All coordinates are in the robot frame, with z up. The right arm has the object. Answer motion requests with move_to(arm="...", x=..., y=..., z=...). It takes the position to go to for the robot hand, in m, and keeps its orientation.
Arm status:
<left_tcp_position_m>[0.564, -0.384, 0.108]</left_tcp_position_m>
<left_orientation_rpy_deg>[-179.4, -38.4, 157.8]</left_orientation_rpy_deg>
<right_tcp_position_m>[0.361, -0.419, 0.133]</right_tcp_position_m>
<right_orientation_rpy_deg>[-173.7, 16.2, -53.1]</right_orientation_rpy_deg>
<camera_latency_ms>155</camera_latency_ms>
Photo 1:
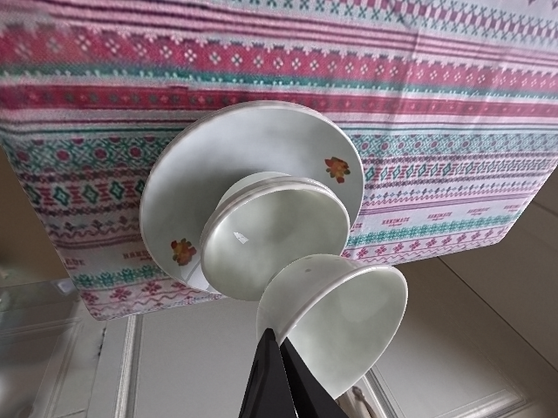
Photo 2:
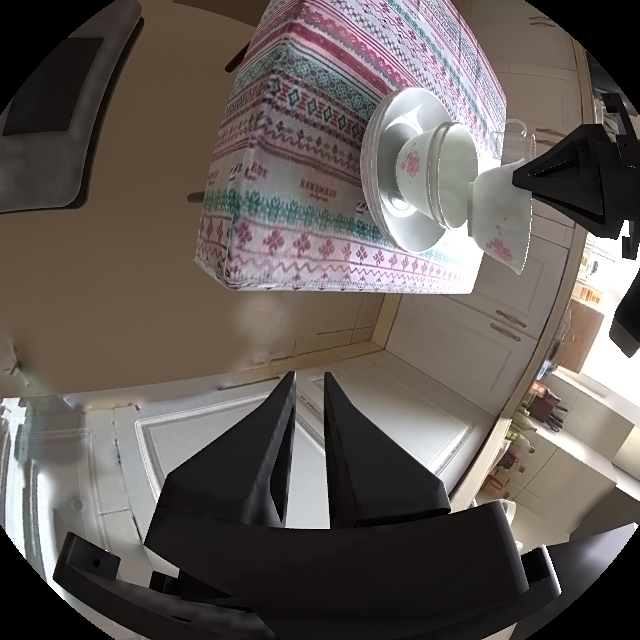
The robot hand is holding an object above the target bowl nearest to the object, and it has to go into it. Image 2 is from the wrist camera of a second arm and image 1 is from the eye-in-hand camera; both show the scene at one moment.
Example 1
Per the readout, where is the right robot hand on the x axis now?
0.361
